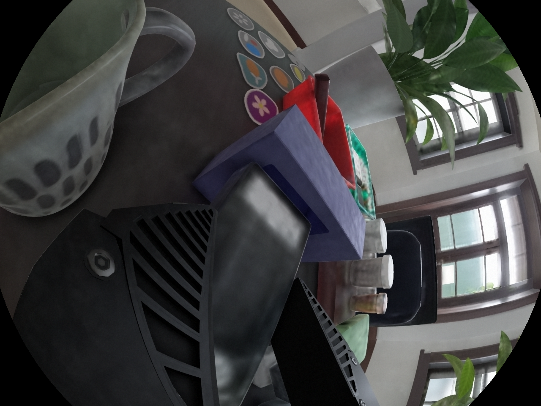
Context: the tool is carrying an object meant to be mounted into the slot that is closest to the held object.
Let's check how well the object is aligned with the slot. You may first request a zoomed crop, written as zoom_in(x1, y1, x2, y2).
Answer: zoom_in(180, 120, 450, 390)
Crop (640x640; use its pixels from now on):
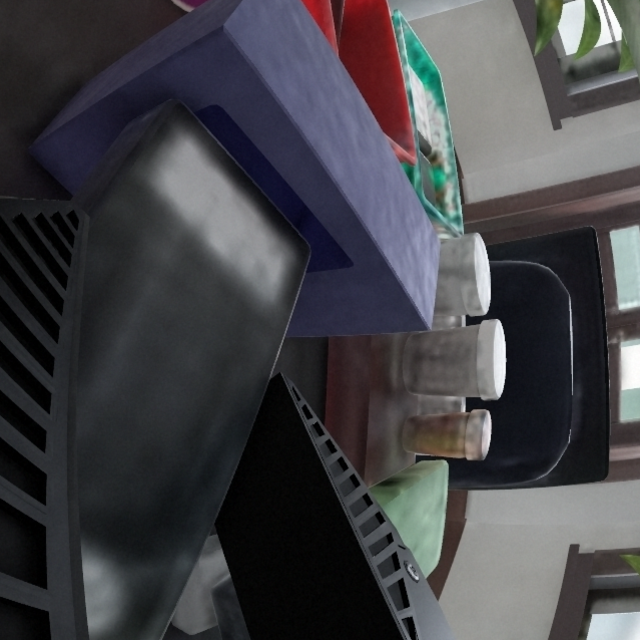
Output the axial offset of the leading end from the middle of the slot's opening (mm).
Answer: 2 mm
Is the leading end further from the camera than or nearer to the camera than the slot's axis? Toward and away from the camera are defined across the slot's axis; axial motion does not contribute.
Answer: Nearer
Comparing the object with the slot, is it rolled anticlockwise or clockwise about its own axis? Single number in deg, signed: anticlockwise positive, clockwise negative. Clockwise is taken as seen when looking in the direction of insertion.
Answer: +1
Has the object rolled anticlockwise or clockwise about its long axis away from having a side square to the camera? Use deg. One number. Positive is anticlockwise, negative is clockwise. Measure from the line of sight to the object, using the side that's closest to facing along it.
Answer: -34
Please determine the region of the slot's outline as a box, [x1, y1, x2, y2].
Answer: [158, 107, 349, 274]
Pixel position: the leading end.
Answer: [227, 184]
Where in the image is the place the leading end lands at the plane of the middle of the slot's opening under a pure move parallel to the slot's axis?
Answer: [230, 179]
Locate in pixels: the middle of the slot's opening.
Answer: [261, 203]
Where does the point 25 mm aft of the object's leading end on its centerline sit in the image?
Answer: [187, 267]
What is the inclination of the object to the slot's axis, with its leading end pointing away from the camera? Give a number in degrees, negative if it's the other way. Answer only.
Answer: +1
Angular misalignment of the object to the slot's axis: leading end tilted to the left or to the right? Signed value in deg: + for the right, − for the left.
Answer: 0
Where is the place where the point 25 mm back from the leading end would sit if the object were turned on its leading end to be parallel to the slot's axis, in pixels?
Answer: [187, 268]
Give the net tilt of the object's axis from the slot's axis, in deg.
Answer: 1 deg
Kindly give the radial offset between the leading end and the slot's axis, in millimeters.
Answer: 10 mm
